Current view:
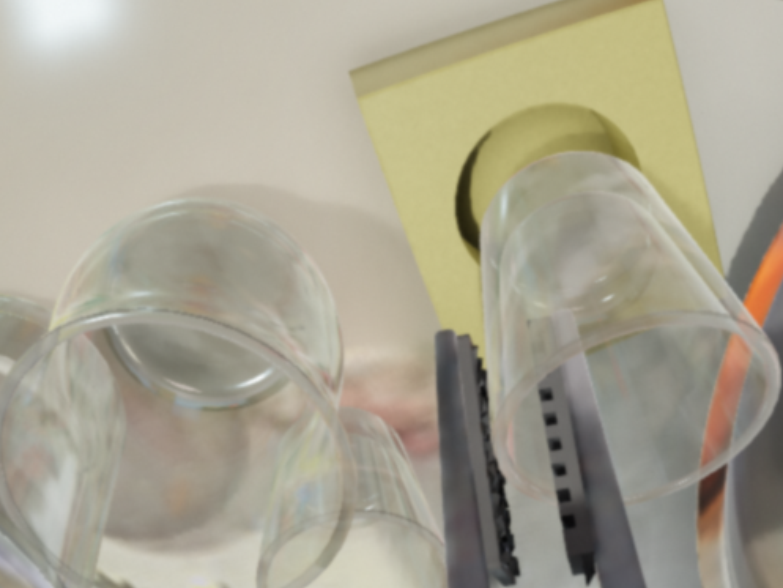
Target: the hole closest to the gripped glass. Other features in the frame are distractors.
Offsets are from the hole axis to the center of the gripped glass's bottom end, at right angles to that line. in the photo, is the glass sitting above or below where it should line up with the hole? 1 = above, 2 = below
2
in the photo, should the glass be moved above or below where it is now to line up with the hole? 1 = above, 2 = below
1
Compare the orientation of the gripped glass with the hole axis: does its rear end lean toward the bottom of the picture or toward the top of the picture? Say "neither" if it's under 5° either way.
Down
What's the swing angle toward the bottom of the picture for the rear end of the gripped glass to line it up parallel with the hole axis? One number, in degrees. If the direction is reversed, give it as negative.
-18
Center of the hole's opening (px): [552, 200]
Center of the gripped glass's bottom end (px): [568, 224]
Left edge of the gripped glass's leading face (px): [479, 229]
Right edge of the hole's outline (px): [643, 191]
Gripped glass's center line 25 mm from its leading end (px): [598, 304]
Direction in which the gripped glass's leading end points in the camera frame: [-0.21, -0.58, 0.79]
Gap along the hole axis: 7.0 mm
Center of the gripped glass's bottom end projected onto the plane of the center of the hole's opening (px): [559, 214]
